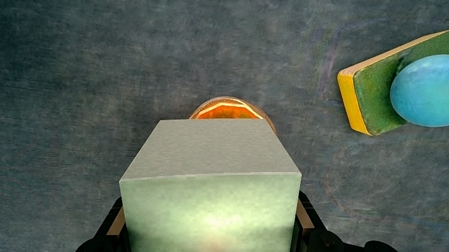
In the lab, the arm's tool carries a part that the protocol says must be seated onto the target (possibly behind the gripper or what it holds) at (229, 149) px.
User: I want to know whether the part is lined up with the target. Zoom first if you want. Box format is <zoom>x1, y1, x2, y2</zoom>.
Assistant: <zoom>100, 32, 320, 252</zoom>
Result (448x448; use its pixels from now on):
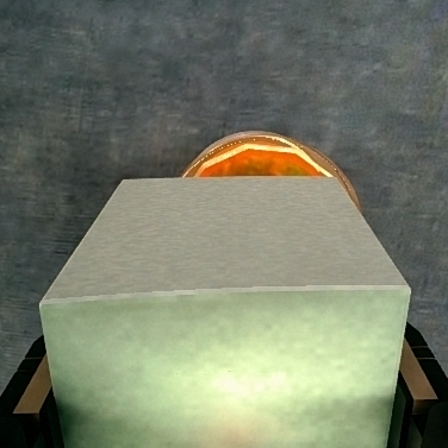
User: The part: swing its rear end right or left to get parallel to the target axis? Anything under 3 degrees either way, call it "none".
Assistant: none
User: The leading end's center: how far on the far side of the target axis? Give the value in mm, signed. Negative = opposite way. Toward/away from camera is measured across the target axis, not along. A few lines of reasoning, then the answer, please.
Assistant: Leading end at (232, 269), target at (263, 238)
Gap along the axis ≈ 25.6 mm
Pushed straight on, it lands at (232, 248)
Its miss has a component of 6.1 px away from the camera
Scale that way ≈ 2.33 px/mm
Offset = 6.1 / 2.33 = 2.6 mm
Final answer: 2.6
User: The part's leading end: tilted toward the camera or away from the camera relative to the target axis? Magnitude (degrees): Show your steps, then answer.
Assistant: If it were straight, the part would be seen about 20° from end-on
It's seen about 31° from end-on
Its rear end leans 31 - 20 = 11° away from the camera, so its leading end points toward the camera
Final answer: toward, 11 degrees
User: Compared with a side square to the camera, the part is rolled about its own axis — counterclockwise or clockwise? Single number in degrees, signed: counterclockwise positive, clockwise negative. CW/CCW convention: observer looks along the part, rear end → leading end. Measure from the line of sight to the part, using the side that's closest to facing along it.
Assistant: 1
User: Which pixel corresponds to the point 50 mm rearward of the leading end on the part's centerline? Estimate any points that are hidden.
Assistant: (232, 371)
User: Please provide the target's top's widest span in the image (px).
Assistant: 206 px
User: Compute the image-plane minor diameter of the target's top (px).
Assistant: 196 px
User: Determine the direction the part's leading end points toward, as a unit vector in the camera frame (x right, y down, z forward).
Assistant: [-0.04, -0.37, 0.93]
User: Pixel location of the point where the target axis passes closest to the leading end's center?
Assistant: (268, 258)
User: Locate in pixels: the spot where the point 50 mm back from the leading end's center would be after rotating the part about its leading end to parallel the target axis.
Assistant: (232, 337)
